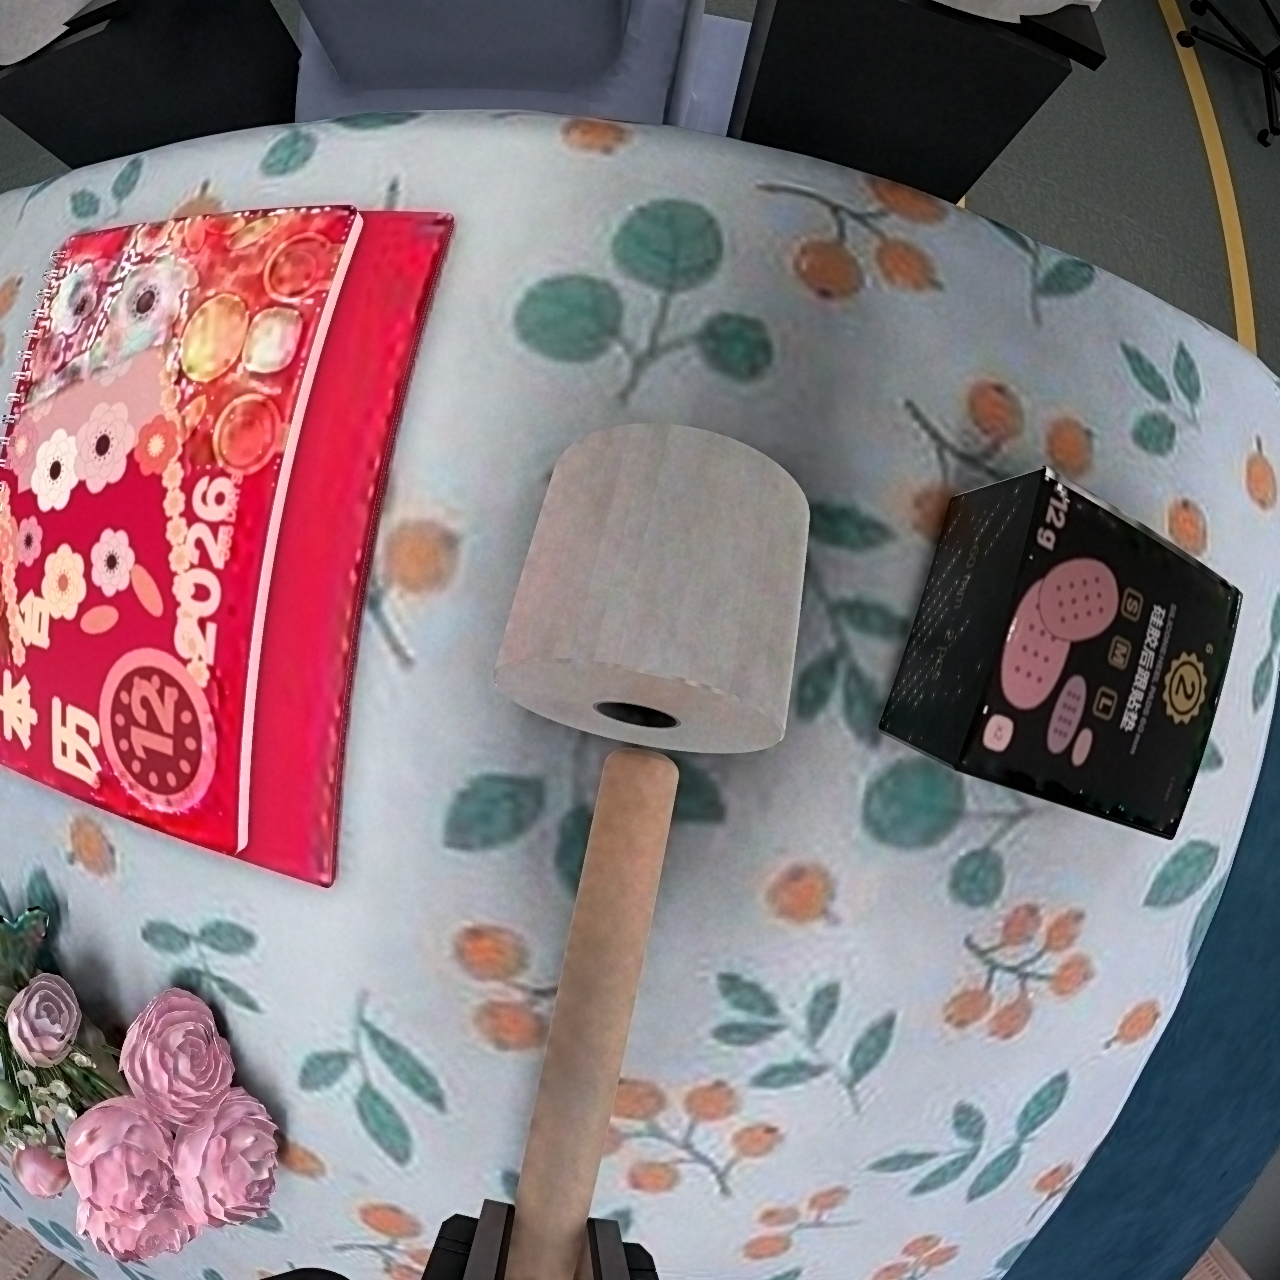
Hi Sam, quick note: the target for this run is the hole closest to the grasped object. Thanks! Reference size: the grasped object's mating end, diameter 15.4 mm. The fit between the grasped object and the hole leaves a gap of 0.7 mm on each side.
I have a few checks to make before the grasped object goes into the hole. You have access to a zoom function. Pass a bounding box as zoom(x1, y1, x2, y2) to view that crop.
zoom(430, 640, 780, 990)
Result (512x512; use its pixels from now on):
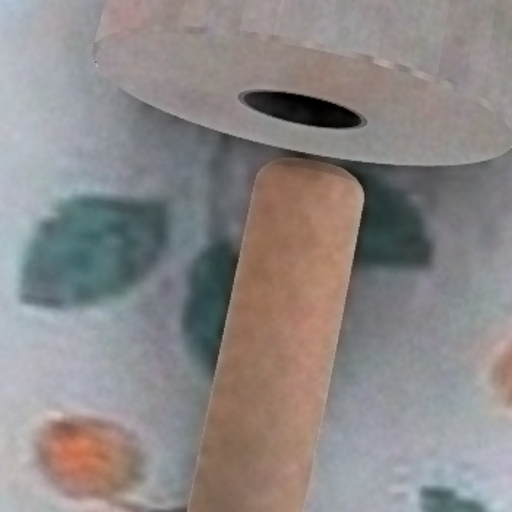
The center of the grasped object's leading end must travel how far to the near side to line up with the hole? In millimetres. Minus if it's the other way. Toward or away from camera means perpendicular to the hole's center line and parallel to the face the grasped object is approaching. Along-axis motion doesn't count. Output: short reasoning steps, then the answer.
Leading end at (315, 160), hole at (302, 110)
Gap along the axis ≈ 6.1 mm
Pushed straight in, it lands at (323, 119)
Its miss has a component of 4.3 px to the far side
Scale that way ≈ 1.64 px/mm
Offset = 4.3 / 1.64 = 2.6 mm
=> 2.6
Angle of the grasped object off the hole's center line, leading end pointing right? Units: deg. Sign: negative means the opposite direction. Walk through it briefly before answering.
Leading end at (315, 160)
30 mm back along its center line: (274, 370)
If it were straight, that would be at (272, 370)
The difference has a component of 2.0 px right
At about 7.38 px/mm, that's 2.0 / 7.38 = 0.3 mm
Its back end leans asin(0.3 / 30) = 1° that way, so its leading end points left
=> -1
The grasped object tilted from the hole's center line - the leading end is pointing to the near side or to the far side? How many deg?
0°
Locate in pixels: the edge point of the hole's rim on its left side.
(243, 98)
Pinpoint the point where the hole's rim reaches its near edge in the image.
(304, 95)
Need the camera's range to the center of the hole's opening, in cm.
13.6 cm
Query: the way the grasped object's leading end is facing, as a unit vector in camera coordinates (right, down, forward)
[0.19, -0.92, 0.34]
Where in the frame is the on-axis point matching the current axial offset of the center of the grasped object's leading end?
(293, 152)
